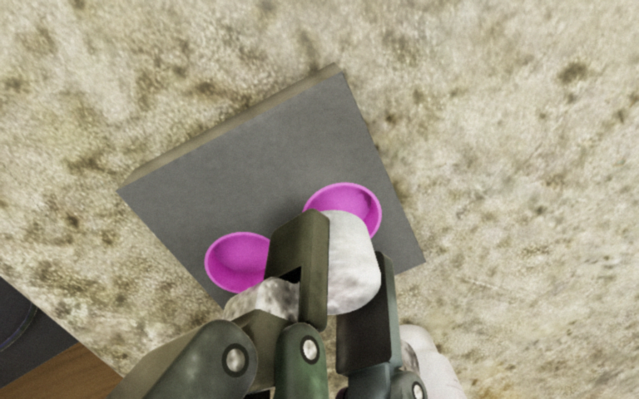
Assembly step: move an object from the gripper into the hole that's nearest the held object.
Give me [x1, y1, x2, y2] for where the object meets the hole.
[230, 120, 430, 320]
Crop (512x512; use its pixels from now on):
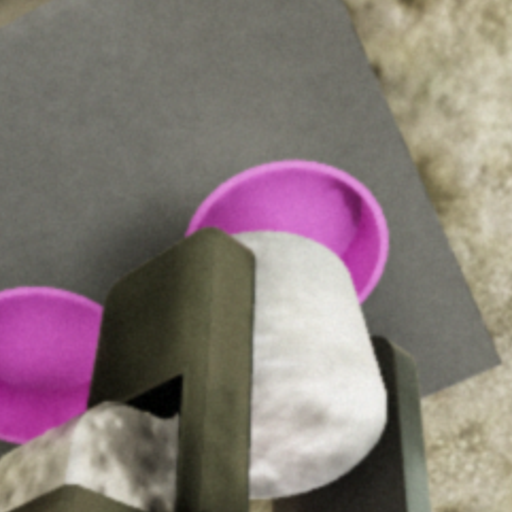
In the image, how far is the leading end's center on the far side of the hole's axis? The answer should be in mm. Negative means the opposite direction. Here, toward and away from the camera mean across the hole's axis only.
-5
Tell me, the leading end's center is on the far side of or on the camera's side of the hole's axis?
Camera's side
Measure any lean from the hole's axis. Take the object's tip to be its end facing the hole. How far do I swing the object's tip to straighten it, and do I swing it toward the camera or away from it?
11°, away from the camera
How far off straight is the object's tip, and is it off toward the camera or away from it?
11°, toward the camera
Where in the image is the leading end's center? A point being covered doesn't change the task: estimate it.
(252, 308)
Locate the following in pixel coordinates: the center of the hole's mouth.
(286, 253)
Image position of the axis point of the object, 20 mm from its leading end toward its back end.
(273, 425)
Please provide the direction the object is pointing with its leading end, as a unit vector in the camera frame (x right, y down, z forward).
[-0.11, -0.63, 0.77]
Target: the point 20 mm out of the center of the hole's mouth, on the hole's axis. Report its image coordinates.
(307, 327)
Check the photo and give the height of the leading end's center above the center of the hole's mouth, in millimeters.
20 mm
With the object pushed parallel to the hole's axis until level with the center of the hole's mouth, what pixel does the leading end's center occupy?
(238, 235)
